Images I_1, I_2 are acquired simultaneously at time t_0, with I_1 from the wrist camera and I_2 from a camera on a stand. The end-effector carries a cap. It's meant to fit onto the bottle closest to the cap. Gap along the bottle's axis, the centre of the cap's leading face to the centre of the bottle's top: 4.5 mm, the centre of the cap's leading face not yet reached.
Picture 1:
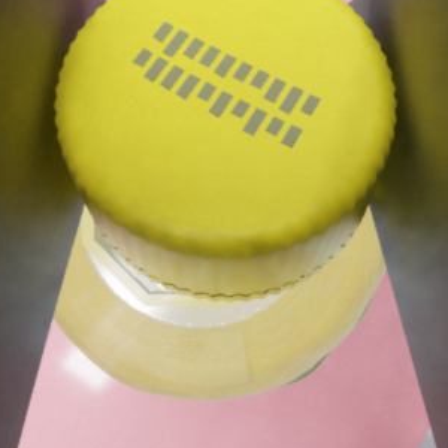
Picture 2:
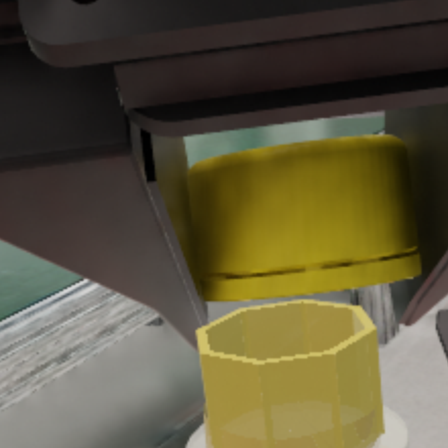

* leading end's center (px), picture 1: (227, 166)
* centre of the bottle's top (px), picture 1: (186, 204)
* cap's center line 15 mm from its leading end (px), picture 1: (225, 109)
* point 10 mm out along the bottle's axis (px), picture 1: (179, 196)
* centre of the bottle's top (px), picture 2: (283, 329)
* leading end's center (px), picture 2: (310, 286)
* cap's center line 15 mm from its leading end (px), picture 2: (297, 182)
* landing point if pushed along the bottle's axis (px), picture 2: (313, 315)
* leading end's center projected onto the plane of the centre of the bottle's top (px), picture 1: (228, 172)
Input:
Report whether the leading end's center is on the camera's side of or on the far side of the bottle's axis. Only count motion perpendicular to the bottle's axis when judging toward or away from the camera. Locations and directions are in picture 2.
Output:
far side
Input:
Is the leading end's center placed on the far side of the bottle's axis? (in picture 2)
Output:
yes
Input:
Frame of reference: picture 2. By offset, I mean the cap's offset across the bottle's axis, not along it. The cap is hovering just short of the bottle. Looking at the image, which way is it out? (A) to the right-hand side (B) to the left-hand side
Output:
A
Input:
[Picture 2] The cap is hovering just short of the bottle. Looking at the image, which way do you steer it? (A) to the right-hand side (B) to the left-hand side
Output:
B
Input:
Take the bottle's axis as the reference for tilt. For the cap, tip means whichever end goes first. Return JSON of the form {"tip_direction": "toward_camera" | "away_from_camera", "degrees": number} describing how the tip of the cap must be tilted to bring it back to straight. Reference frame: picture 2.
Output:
{"tip_direction": "away_from_camera", "degrees": 14}
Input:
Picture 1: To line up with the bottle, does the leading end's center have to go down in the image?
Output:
yes
